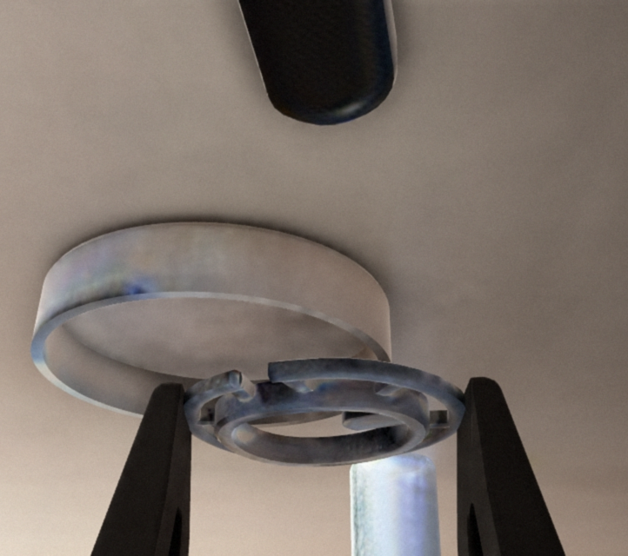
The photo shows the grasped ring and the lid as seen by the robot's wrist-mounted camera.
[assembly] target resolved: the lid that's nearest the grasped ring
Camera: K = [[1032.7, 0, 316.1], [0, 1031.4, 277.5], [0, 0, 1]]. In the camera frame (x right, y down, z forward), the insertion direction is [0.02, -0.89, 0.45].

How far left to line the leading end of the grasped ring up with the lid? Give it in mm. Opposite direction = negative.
+14.3

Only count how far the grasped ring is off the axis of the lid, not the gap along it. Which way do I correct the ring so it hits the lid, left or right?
left

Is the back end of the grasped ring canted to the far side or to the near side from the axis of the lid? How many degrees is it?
1° to the far side

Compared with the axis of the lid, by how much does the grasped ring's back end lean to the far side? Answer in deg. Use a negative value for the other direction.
+1

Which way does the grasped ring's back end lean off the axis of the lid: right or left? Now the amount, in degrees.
1° right

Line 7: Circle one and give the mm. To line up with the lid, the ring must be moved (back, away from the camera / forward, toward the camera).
Forward, toward the camera, 3.0 mm

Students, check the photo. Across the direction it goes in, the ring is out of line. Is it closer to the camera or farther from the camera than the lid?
Farther

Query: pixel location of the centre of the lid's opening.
[213, 370]

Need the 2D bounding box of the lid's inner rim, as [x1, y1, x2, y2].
[45, 297, 380, 424]

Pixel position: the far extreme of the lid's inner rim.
[217, 424]

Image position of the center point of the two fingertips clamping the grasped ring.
[323, 393]

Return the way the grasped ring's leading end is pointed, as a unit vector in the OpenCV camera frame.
[0.00, -0.90, 0.43]

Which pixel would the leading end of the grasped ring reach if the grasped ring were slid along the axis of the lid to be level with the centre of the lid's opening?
[318, 383]
